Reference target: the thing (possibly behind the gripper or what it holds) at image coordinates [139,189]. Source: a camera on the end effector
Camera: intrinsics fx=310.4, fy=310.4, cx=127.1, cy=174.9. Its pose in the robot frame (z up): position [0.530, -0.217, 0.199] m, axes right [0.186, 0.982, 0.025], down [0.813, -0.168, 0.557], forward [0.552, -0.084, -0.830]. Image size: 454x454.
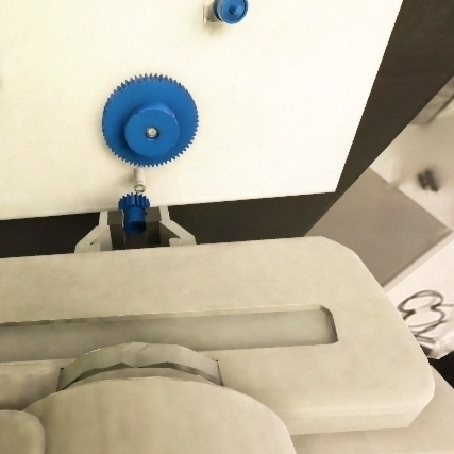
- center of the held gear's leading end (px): (133, 203)
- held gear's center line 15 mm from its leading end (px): (134, 220)
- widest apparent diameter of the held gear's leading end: 31 px
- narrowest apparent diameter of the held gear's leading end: 21 px
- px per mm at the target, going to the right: 1.5
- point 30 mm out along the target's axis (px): (142, 218)
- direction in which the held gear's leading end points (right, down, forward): [-0.03, -0.68, 0.73]
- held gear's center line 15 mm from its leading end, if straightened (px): (134, 217)
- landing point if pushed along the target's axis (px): (133, 199)

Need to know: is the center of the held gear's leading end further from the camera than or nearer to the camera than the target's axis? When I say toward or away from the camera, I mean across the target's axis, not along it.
further

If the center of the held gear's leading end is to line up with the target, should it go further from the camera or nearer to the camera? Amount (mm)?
9.0 mm nearer

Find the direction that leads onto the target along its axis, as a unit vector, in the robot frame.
[0.00, 0.00, -1.00]

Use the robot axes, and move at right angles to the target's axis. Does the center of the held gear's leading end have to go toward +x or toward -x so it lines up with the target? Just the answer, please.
-x

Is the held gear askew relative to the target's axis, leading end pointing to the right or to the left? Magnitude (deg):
1 deg right

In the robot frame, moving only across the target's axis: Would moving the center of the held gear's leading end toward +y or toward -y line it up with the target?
+y

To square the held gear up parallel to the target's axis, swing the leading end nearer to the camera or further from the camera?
further

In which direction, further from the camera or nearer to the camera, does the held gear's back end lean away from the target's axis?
further

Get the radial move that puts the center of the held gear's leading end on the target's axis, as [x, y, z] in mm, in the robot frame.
[-8.4, 5.8, 0.0]
